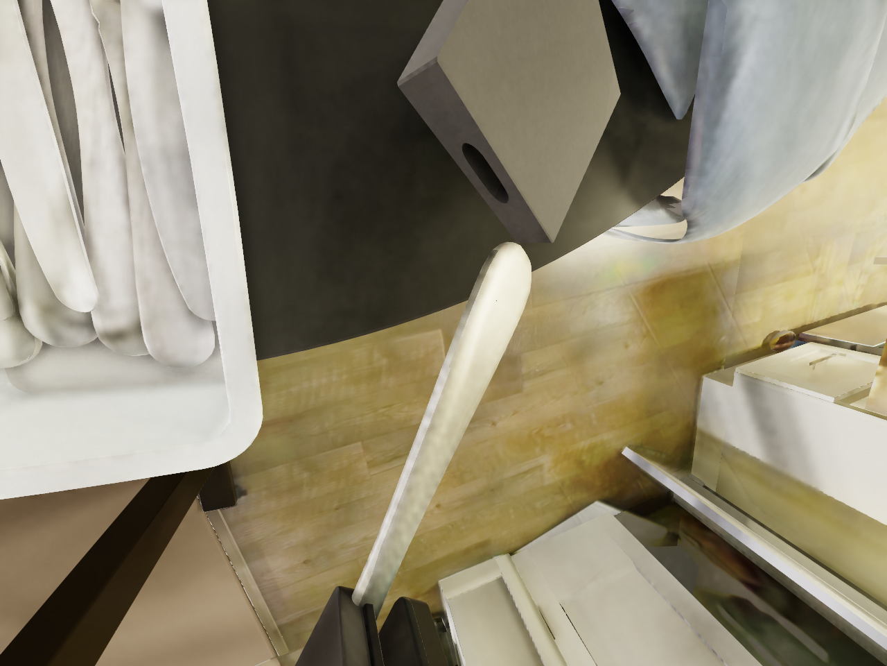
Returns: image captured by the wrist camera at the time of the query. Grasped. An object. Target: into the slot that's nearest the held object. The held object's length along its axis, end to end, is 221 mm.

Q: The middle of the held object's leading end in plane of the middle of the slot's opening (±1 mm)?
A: no
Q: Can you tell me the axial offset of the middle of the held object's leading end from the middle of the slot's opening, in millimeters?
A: 13.9 mm
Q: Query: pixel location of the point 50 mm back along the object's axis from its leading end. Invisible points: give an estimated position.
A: (444,424)
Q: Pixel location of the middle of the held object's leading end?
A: (521,250)
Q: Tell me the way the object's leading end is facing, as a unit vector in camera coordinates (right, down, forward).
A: [0.42, -0.88, 0.22]
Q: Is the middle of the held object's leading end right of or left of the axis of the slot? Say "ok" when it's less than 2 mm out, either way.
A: right
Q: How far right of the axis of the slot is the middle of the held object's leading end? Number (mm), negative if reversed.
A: 17.3
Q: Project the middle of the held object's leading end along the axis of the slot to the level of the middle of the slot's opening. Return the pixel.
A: (542,207)
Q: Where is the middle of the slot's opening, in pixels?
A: (486,176)
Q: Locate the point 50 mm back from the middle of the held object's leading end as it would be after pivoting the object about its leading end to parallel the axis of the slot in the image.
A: (442,421)
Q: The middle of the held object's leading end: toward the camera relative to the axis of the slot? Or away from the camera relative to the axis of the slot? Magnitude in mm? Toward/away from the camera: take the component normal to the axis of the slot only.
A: away, 1.9 mm
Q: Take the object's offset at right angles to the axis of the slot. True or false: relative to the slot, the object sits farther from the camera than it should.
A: True
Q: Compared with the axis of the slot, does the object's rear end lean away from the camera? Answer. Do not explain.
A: no
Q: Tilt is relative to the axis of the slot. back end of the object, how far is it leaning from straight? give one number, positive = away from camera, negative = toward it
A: -6°
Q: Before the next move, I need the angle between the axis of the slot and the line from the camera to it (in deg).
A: 56 degrees
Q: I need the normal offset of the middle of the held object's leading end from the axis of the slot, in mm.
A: 17.4 mm
